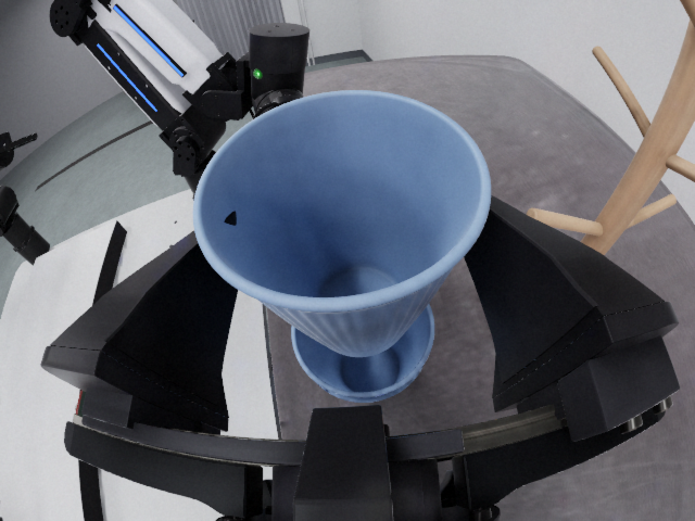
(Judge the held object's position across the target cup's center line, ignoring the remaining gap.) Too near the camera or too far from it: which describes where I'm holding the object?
Too far from it.
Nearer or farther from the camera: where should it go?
nearer
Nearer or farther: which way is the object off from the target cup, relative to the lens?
Farther
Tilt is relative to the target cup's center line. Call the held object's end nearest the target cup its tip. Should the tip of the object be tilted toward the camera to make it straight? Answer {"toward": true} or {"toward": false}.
{"toward": true}
